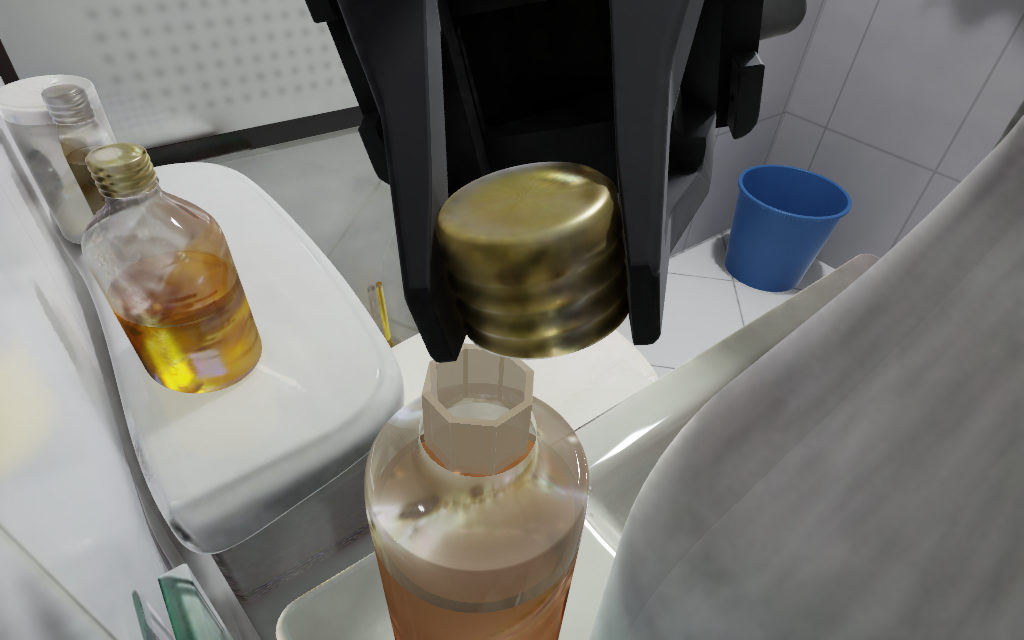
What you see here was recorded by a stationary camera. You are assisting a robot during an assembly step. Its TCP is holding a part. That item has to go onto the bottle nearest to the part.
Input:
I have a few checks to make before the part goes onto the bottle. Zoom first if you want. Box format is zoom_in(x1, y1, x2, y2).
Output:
zoom_in(240, 90, 700, 550)
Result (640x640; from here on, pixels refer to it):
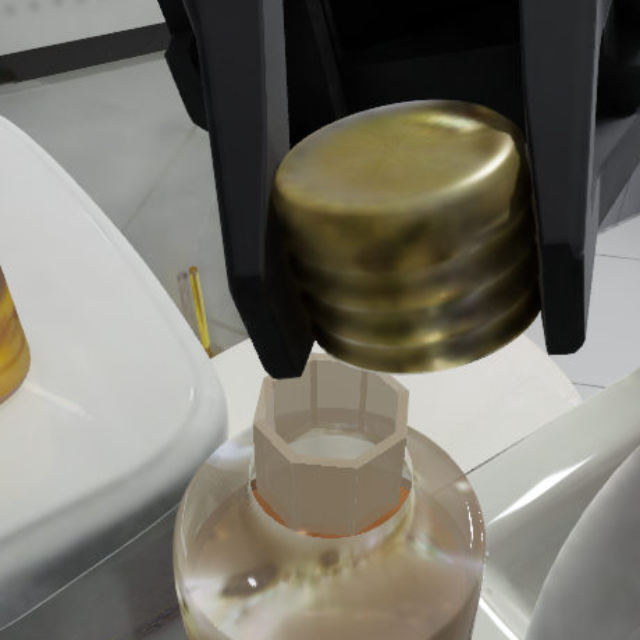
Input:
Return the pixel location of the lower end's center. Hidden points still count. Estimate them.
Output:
(425, 296)
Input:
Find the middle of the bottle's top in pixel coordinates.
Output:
(333, 406)
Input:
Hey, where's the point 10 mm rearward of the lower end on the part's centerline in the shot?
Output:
(409, 218)
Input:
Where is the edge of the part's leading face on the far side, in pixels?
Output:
(427, 235)
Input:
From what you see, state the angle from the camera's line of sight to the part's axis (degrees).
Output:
56
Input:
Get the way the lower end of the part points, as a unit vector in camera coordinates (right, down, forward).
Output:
[0.20, 0.79, 0.58]
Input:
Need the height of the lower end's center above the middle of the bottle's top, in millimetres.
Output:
22
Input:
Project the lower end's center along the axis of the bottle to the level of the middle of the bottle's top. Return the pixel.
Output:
(409, 428)
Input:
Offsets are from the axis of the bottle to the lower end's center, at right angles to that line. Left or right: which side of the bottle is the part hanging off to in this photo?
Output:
right
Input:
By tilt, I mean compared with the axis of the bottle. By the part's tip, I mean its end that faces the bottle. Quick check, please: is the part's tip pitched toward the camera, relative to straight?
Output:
Yes
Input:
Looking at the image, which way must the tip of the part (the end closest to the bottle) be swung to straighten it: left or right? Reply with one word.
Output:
left
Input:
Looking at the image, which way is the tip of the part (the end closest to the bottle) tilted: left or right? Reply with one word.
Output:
right
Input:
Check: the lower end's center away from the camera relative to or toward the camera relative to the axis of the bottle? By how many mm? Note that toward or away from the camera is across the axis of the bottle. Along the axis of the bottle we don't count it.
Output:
3 mm toward
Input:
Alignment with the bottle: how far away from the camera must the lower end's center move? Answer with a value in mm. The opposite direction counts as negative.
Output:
3
